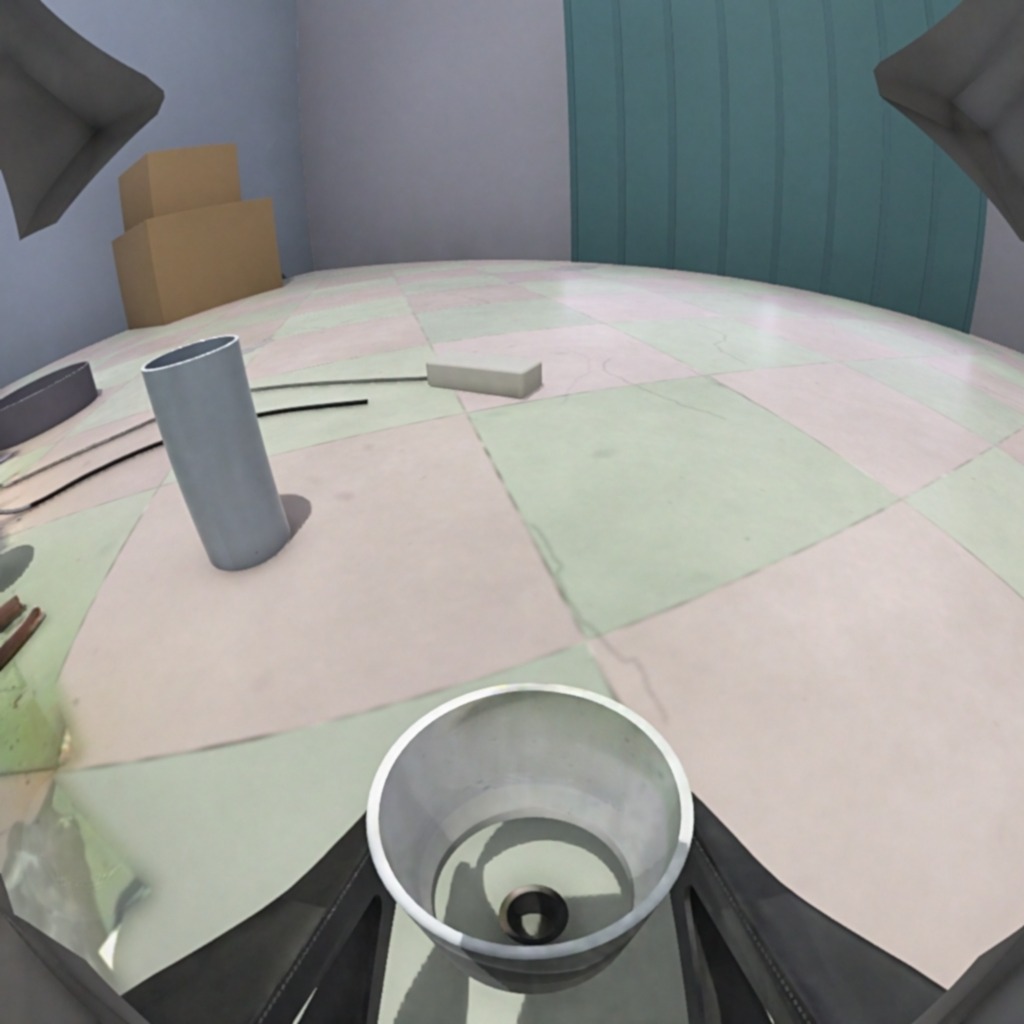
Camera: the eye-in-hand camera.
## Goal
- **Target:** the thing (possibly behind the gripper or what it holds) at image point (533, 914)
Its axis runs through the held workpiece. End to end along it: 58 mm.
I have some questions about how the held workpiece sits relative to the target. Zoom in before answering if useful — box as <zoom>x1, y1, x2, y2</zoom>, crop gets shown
<zoom>330, 684, 670, 1024</zoom>
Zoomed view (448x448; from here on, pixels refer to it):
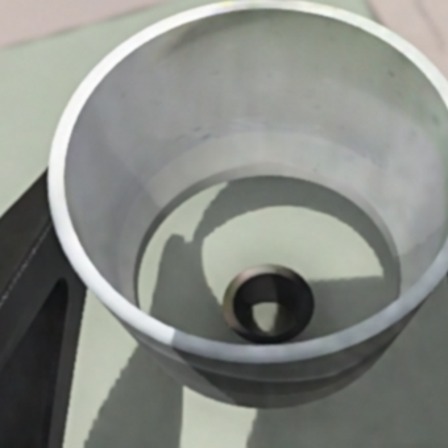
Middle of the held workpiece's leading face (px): [267, 282]
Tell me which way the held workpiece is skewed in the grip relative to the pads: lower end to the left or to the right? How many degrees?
0.1° right
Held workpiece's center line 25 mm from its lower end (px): [265, 241]
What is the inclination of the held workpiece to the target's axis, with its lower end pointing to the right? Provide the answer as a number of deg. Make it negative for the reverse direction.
0.4
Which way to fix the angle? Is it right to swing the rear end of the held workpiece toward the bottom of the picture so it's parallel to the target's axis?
Yes
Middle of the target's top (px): [268, 303]
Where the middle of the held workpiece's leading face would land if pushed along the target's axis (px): [267, 285]
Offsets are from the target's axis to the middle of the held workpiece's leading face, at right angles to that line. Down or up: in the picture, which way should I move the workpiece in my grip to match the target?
down
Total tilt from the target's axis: 4.0°
